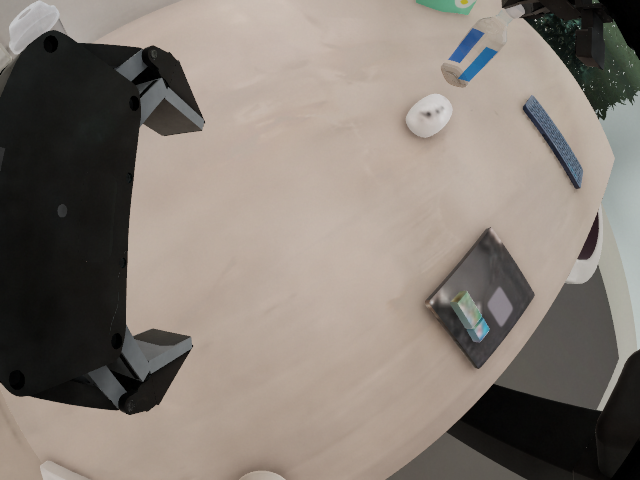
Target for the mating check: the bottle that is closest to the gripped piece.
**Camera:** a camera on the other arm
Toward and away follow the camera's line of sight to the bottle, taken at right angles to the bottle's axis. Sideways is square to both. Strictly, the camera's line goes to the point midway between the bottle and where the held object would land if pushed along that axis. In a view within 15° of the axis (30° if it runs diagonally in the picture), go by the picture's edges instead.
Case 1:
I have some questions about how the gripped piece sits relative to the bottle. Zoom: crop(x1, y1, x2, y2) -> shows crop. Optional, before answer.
crop(470, 0, 570, 100)
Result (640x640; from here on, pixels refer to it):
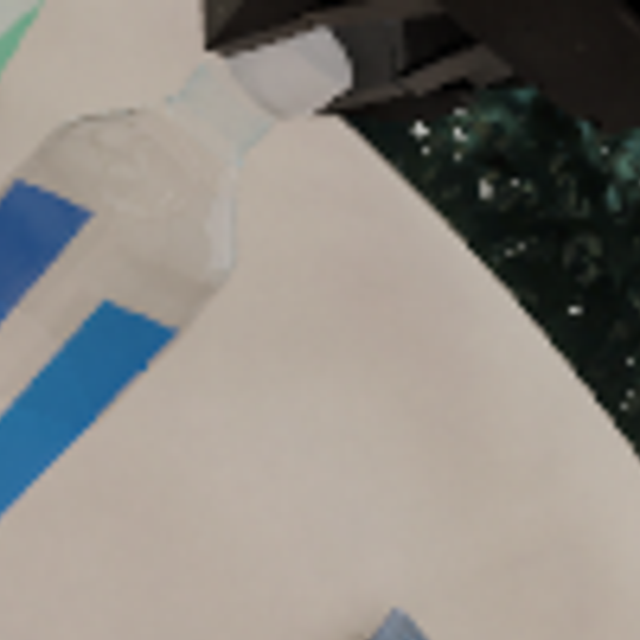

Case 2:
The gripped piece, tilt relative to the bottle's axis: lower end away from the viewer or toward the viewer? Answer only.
away

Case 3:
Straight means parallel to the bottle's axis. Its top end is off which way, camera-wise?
Toward the camera.

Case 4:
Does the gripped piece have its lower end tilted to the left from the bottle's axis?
yes
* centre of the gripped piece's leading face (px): (257, 78)
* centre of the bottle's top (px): (236, 95)
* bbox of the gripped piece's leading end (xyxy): [219, 36, 294, 121]
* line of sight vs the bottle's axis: 76 degrees
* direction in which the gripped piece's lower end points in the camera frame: [-0.19, -0.07, 0.98]
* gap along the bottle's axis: 8.8 mm
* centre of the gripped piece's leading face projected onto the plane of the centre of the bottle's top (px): (240, 98)
